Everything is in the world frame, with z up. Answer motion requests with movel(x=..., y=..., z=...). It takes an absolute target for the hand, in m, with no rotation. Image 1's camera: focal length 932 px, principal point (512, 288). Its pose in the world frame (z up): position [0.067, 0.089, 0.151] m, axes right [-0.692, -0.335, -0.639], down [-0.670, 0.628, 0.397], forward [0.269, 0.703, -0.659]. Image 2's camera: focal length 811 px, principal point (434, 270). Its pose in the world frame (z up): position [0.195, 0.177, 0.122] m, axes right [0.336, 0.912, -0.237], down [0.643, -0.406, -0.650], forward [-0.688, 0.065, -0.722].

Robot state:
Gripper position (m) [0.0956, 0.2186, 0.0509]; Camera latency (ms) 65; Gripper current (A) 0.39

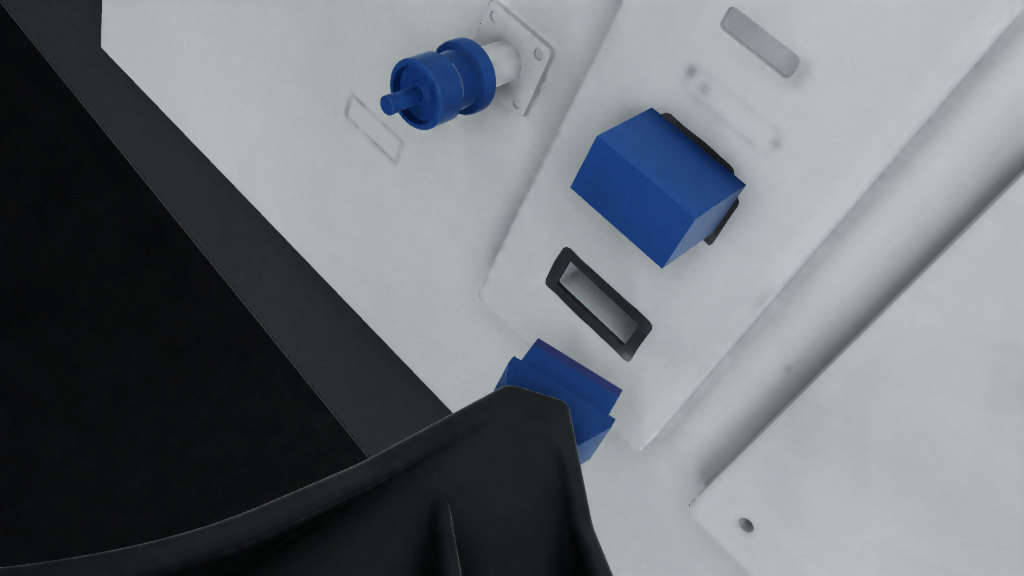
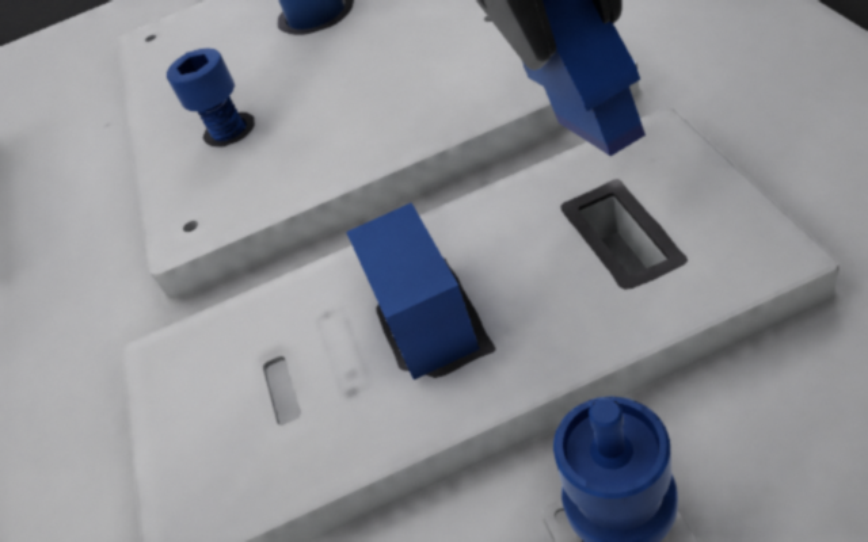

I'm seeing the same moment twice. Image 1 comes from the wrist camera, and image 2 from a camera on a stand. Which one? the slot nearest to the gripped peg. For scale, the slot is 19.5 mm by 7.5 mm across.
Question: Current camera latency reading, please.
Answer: 65 ms

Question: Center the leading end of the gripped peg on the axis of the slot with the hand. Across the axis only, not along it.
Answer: movel(x=0.1040, y=0.2167, z=0.0509)

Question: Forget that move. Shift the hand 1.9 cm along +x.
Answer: movel(x=0.1146, y=0.2186, z=0.0509)
